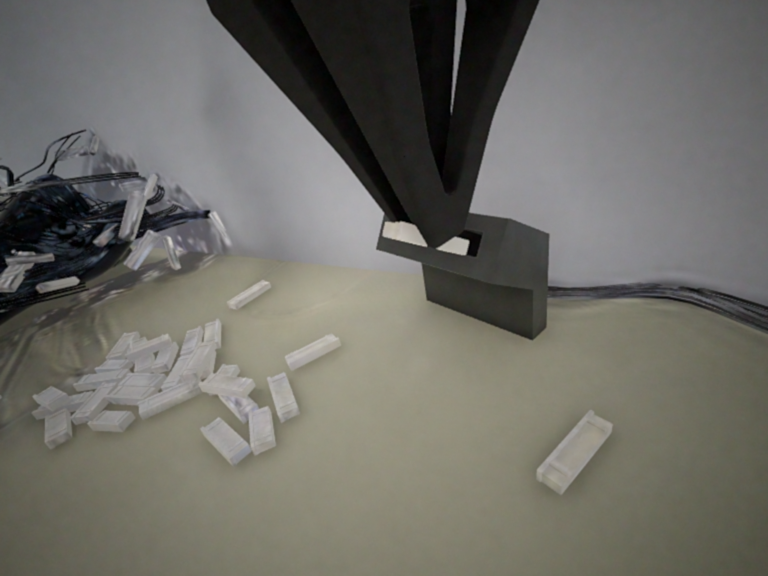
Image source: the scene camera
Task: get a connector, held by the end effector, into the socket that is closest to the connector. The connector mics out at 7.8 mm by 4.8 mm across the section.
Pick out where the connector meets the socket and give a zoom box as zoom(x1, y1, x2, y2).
zoom(370, 180, 570, 380)
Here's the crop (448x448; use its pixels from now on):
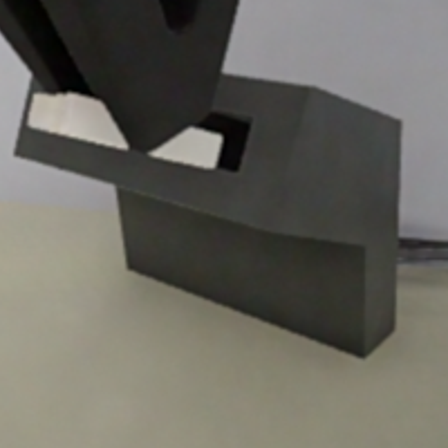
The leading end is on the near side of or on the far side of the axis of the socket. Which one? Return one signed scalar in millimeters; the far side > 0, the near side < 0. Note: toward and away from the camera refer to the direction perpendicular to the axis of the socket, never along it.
-9.2
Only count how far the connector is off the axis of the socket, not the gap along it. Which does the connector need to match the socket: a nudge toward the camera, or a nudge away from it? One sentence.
It needs a nudge away from the camera.
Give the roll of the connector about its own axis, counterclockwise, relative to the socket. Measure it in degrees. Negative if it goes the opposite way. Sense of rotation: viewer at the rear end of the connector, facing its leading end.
1
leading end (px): [197, 148]
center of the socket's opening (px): [215, 139]
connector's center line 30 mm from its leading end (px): [55, 111]
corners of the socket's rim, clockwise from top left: [192, 105], [253, 116], [238, 174], [178, 159]
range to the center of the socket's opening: 14.8 cm
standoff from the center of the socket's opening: 16.4 mm
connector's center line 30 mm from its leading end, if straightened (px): [54, 113]
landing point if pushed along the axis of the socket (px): [257, 163]
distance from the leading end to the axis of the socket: 9.5 mm
